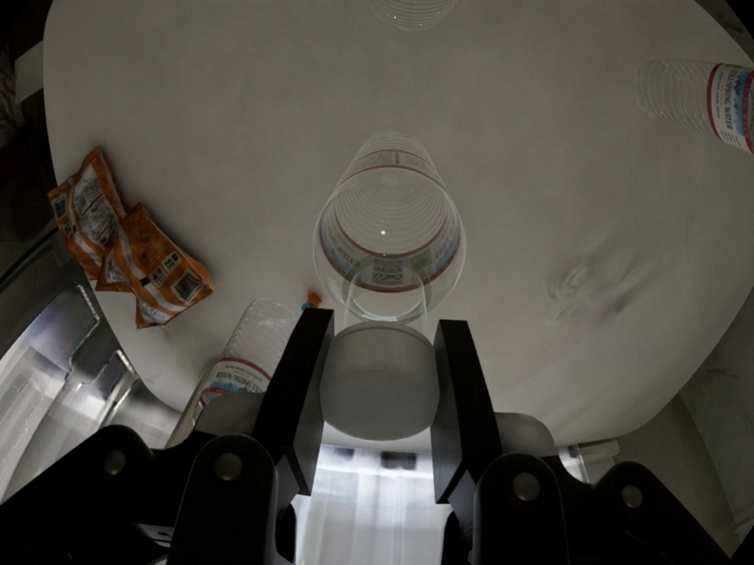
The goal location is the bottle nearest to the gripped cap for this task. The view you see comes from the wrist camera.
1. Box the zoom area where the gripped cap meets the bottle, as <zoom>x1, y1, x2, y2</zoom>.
<zoom>280, 240, 540, 500</zoom>
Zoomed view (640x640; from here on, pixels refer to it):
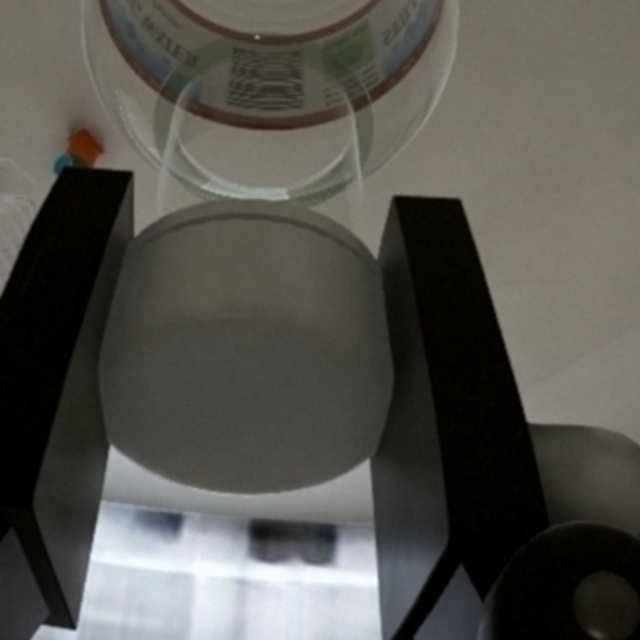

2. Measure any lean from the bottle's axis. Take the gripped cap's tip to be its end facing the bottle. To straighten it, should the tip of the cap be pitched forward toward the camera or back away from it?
The tip should be pitched forward toward the camera.

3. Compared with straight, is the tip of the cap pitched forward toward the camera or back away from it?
The tip is pitched back away from the camera.

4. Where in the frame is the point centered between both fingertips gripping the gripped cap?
x=253, y=255

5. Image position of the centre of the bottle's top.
x=263, y=135

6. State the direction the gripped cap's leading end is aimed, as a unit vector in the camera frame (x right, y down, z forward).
[0.05, -0.48, 0.88]

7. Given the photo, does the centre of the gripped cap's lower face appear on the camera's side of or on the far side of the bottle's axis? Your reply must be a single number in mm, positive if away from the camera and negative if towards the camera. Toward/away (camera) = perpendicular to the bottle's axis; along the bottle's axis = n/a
-0.1

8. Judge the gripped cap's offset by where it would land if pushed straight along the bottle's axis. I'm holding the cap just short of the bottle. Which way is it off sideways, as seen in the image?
Left.

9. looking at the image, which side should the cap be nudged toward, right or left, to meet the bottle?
right

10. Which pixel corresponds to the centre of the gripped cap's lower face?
x=247, y=307

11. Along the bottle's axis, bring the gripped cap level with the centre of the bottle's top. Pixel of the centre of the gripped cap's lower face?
x=258, y=134

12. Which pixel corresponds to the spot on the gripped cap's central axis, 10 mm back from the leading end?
x=243, y=381
